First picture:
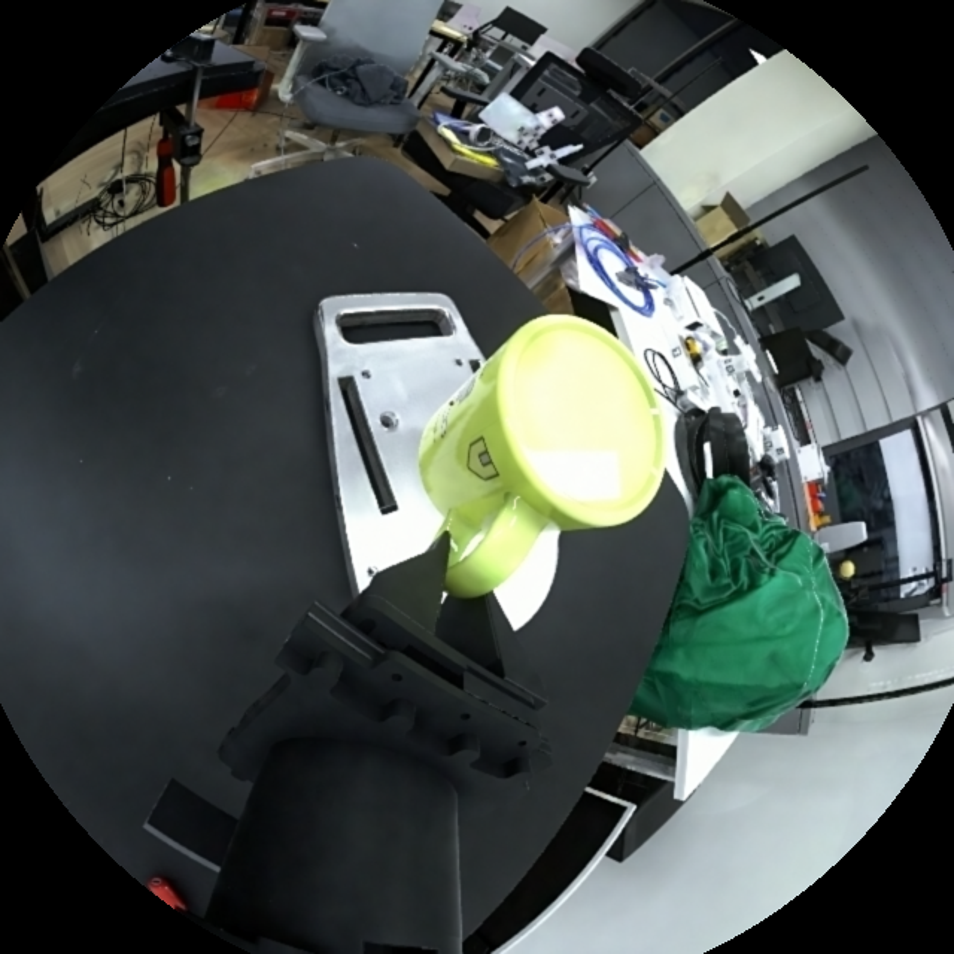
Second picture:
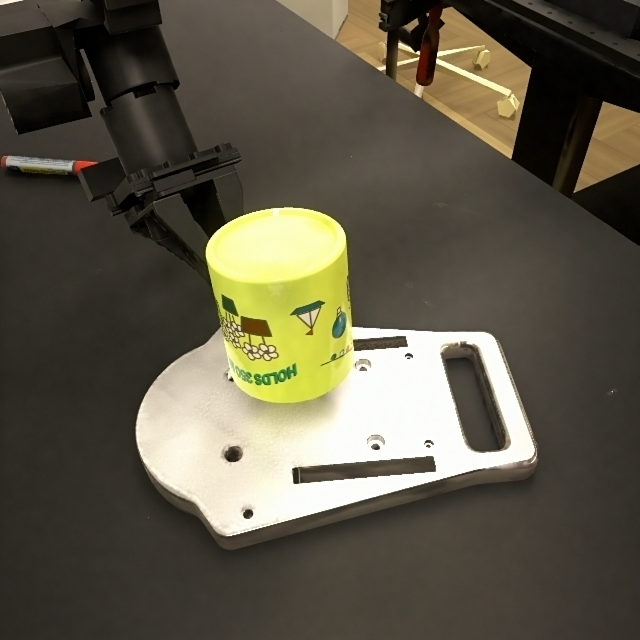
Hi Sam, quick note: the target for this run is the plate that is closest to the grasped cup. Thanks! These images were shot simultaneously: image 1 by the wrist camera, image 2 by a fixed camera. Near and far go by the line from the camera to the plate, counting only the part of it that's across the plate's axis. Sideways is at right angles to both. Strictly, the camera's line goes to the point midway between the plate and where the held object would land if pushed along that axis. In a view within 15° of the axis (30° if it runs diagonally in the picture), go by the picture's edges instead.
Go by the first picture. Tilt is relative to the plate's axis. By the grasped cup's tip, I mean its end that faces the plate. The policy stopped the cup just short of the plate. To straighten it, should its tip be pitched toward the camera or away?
Its tip should be pitched toward the camera.

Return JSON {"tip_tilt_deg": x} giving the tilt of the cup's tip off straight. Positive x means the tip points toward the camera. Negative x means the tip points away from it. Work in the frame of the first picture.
{"tip_tilt_deg": -9}

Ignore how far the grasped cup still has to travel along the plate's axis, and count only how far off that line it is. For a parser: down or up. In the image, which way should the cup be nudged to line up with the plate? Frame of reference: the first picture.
up
